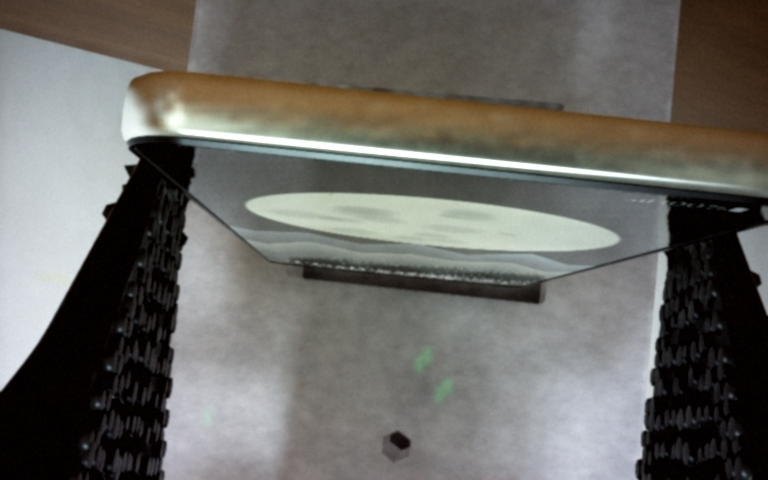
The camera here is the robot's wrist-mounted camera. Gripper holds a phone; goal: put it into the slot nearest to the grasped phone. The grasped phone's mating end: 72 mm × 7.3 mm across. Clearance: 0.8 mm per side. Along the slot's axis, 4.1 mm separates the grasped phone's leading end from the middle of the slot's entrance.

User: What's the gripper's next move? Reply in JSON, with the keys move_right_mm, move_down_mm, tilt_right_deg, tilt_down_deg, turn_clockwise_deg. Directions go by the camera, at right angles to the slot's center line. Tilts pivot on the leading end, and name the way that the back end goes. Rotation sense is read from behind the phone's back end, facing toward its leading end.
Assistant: {"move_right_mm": 5.0, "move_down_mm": 3.1, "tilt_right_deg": -8, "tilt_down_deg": 1, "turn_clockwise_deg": 1}
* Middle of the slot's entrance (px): (414, 274)
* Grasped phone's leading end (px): (395, 262)
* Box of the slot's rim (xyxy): [285, 245, 547, 304]
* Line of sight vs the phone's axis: 5.1°
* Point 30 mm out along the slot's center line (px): (406, 268)
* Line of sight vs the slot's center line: 5.0°
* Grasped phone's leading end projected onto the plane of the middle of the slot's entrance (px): (396, 263)
